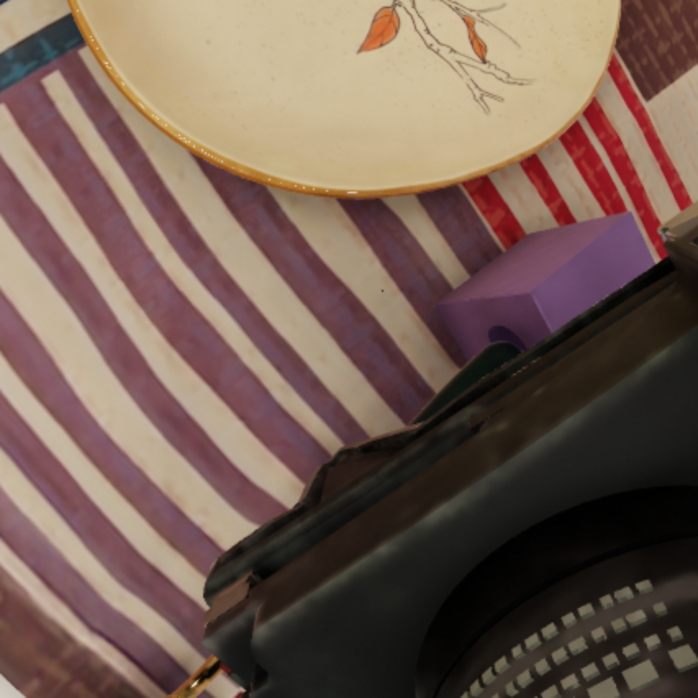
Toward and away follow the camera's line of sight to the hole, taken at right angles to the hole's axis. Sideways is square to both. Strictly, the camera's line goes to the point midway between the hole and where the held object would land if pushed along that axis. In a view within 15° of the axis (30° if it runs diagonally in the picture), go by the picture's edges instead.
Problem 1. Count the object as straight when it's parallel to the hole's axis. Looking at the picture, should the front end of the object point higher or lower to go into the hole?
lower

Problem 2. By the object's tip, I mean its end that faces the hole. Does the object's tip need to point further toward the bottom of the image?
Yes

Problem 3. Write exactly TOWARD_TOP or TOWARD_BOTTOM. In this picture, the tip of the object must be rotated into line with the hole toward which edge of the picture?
TOWARD_BOTTOM

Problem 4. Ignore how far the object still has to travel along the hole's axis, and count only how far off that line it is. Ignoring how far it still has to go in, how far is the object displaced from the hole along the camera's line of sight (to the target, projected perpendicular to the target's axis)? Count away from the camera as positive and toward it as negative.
-6.7 mm

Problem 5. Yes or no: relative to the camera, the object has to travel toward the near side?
No

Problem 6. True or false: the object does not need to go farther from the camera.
False

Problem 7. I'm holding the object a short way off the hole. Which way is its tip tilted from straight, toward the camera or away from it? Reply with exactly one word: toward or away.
toward

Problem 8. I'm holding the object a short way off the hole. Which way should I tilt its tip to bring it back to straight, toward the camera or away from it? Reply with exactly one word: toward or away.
away
